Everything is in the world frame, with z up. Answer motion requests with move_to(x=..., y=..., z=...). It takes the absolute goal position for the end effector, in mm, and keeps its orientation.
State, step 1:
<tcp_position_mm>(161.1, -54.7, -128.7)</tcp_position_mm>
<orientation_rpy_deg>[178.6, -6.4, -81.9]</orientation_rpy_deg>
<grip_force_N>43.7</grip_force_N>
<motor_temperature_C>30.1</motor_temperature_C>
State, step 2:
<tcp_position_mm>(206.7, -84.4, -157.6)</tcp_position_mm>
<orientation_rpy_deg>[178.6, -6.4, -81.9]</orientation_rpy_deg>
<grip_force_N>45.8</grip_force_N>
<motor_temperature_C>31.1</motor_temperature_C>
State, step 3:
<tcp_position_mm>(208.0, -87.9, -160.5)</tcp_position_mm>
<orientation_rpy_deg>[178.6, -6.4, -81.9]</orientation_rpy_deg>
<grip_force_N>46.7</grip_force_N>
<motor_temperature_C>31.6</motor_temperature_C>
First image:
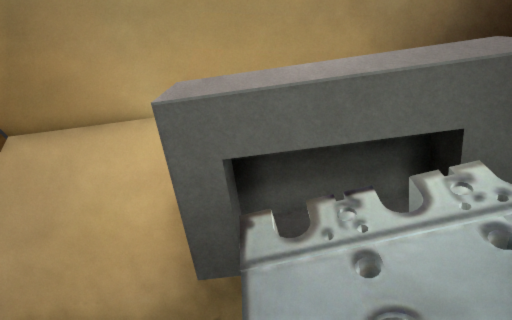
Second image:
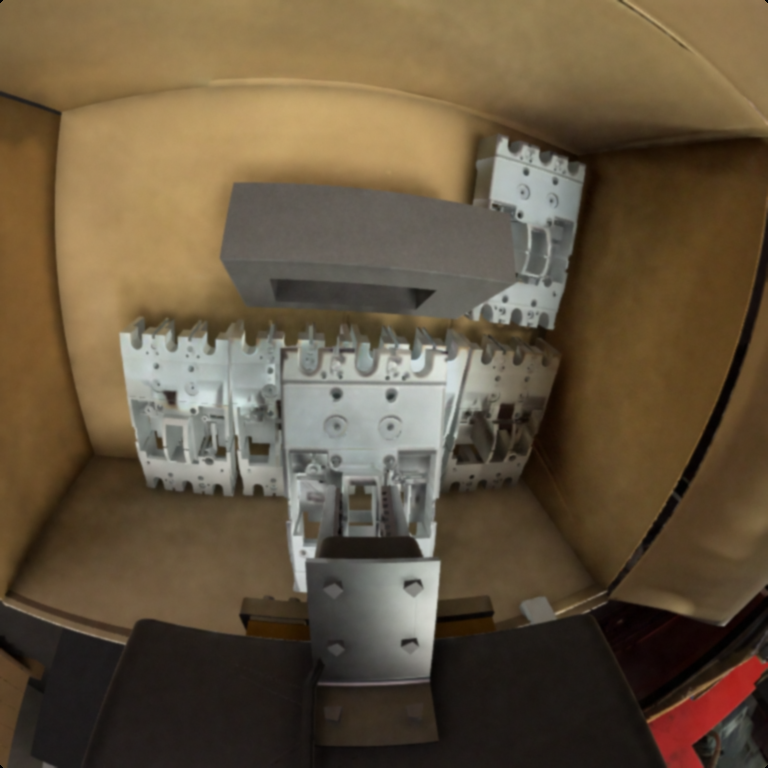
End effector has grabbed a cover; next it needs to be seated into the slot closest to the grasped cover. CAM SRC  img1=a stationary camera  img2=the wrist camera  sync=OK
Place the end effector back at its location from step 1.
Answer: move_to(x=161.1, y=-54.7, z=-128.7)
